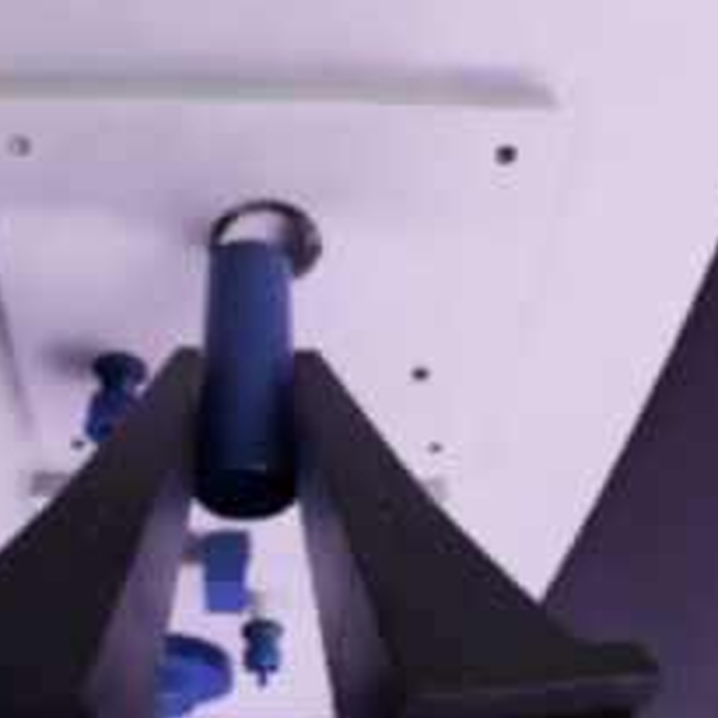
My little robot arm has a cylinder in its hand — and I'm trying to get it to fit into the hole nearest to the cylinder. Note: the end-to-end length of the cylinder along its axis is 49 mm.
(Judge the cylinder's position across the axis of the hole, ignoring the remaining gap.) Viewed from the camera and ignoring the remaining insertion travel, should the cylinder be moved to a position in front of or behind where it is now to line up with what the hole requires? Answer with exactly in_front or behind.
behind
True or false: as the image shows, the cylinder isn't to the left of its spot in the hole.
False
